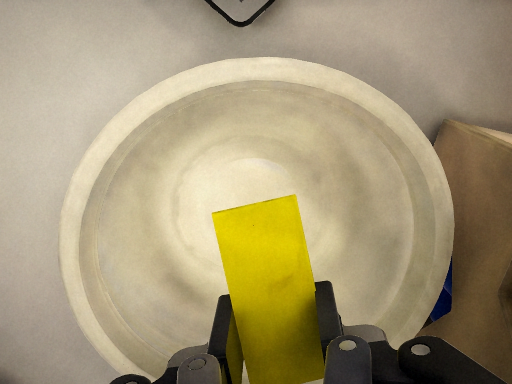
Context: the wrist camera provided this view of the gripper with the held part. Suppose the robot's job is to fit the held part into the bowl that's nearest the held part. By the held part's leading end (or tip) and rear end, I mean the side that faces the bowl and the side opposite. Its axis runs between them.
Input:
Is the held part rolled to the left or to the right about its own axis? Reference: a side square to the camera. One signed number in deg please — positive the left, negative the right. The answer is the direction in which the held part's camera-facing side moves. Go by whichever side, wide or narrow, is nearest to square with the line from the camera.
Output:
-3
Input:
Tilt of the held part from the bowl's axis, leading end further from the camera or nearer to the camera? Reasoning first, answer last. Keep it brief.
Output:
If it were straight, the held part would be seen about 30° from end-on
It's seen about 36° from end-on
Its rear end leans 36 - 30 = 6° further from the camera, so its leading end points nearer to the camera
Final answer: Nearer
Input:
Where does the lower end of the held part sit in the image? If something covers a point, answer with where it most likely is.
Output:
(268, 274)
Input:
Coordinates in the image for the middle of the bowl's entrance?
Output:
(261, 260)
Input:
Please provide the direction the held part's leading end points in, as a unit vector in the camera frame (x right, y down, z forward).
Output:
[-0.13, -0.42, 0.90]
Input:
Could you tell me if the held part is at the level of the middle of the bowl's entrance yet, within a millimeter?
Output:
No
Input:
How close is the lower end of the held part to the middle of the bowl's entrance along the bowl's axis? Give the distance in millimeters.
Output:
12.9 mm
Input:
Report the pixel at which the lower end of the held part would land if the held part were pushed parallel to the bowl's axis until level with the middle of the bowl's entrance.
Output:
(264, 258)
